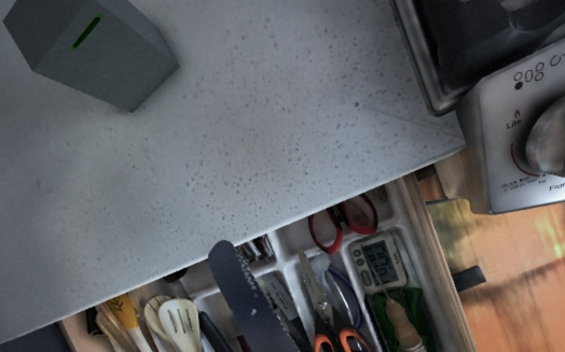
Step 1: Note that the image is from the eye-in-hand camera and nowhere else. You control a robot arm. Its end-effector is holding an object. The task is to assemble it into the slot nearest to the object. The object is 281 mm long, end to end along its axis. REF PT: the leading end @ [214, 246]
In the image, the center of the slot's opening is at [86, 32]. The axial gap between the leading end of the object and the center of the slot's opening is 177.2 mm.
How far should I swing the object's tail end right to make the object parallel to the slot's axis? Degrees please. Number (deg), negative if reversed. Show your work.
Leading end at [214, 246]
50 mm back along its center line: [245, 298]
If it were straight, that would be at [247, 302]
The difference has a component of 0.0 px right
At about 1.43 px/mm, that's 0.0 / 1.43 = 0.0 mm
Its tail end leans asin(0.0 / 50) = 0° that way
=> 0

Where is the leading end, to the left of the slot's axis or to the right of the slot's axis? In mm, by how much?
1.8 mm right

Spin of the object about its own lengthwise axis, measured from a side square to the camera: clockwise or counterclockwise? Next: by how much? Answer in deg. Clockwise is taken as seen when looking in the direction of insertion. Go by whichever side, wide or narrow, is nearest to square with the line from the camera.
34° counterclockwise

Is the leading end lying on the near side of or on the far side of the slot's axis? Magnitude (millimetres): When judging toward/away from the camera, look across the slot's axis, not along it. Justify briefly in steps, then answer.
Leading end at [214, 246], slot at [86, 32]
Gap along the axis ≈ 177.2 mm
Pushed straight in, it lands at [92, 38]
Its miss has a component of 7.2 px to the far side
Scale that way ≈ 1.51 px/mm
Offset = 7.2 / 1.51 = 4.8 mm
=> 4.8 mm to the far side

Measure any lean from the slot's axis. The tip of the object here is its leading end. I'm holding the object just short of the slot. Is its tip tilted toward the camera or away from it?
Away from the camera.

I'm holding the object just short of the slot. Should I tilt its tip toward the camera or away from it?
Toward the camera.
